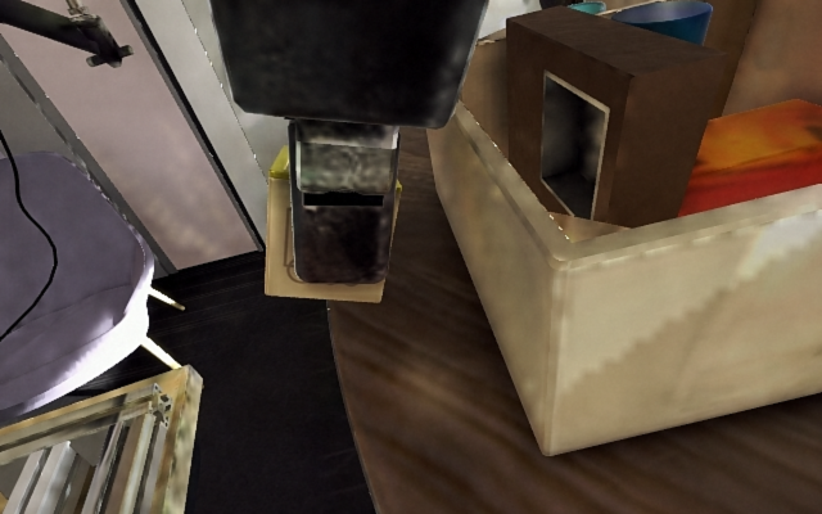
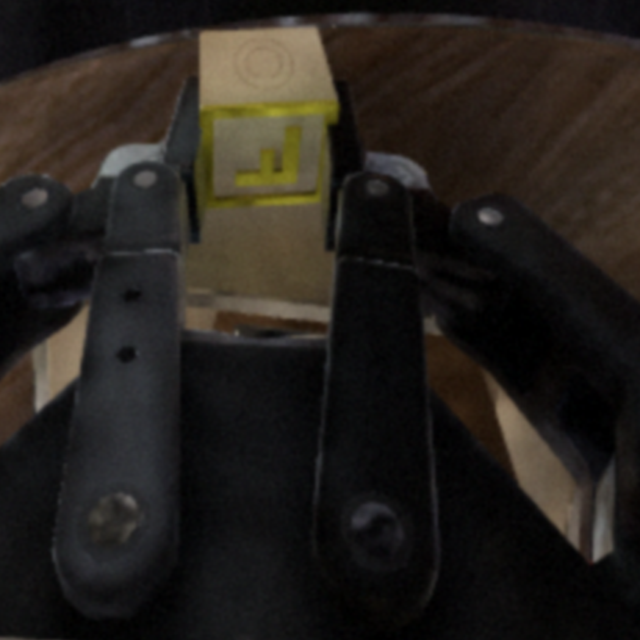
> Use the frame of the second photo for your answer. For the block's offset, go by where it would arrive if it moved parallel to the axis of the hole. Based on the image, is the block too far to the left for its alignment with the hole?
Yes
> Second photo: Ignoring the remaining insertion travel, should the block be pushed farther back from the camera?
No.
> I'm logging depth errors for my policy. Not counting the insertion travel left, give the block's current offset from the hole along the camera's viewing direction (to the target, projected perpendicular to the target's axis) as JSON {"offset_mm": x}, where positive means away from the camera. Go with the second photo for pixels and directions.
{"offset_mm": 4.4}
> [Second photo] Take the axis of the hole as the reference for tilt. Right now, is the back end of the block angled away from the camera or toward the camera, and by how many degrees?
Toward the camera, 23 degrees
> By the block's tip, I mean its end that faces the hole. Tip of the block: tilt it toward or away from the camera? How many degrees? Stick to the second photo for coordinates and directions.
Toward, 23°
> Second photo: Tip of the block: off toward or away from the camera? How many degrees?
Away, 23°
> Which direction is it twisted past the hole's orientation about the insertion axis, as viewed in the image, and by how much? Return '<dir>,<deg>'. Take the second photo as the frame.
counterclockwise,12
